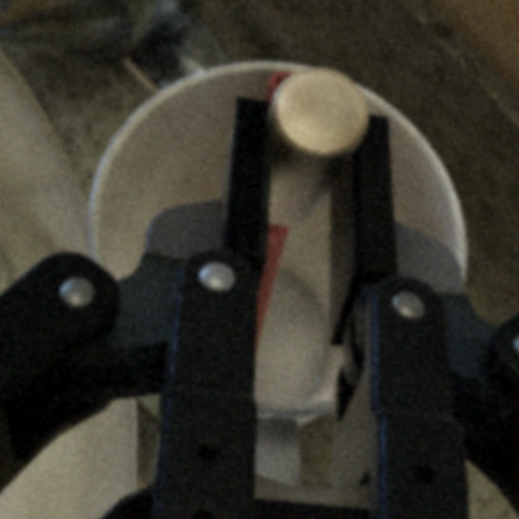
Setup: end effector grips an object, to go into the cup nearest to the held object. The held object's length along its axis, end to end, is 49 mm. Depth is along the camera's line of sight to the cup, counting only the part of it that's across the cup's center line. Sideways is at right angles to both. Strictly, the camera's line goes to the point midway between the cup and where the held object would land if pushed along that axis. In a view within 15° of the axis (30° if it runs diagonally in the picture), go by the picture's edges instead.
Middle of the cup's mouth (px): [285, 224]
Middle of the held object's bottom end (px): [282, 190]
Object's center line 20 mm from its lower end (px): [295, 162]
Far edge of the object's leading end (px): [297, 157]
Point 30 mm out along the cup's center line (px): [312, 167]
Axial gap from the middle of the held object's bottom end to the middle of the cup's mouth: 17.5 mm
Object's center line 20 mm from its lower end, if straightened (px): [301, 147]
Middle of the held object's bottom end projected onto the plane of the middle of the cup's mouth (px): [268, 221]

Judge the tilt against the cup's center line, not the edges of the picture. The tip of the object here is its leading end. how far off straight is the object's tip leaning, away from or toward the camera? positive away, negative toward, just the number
+10°

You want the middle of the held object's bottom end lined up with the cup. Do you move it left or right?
Right

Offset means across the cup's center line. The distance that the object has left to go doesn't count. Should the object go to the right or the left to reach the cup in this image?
The right
